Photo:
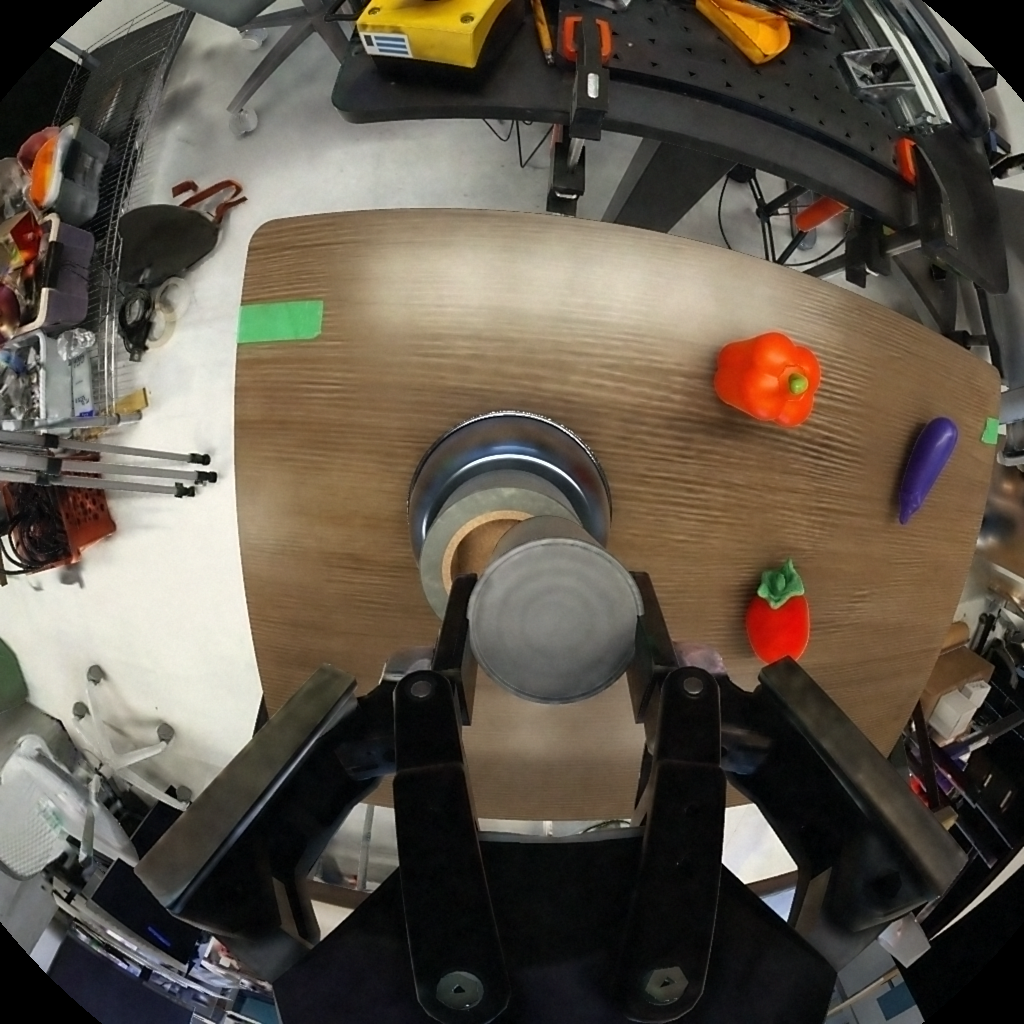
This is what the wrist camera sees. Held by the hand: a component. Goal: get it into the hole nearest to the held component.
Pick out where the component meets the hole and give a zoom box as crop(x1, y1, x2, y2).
crop(370, 430, 710, 770)
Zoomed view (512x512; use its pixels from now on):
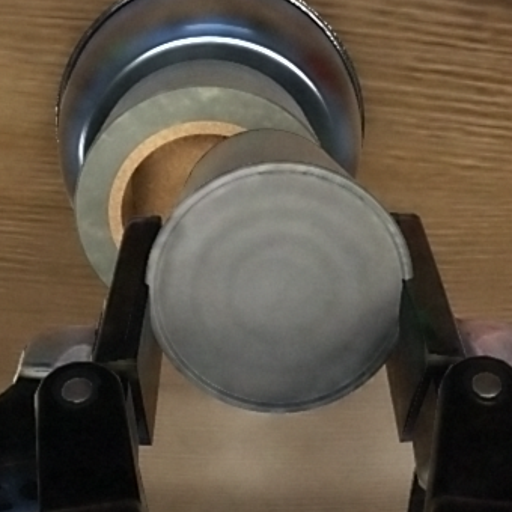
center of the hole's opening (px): x=206, y=216
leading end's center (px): x=265, y=213
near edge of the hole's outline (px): x=197, y=133
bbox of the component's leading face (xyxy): [179, 128, 351, 295]
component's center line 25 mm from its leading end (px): x=270, y=237
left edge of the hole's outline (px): x=121, y=223
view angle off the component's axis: 12 degrees
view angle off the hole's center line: 22 degrees
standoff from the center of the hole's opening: 6 mm
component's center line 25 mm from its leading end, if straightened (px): x=274, y=257
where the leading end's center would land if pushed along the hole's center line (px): x=263, y=204

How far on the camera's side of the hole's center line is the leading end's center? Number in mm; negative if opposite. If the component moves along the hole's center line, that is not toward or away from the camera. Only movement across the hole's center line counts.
2

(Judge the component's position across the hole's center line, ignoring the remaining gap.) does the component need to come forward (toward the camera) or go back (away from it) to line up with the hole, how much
back, 2 mm

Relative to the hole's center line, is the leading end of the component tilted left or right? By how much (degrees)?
1 degree right

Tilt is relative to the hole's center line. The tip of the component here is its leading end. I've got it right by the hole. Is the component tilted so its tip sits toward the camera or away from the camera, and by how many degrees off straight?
Tip away from the camera, 10°
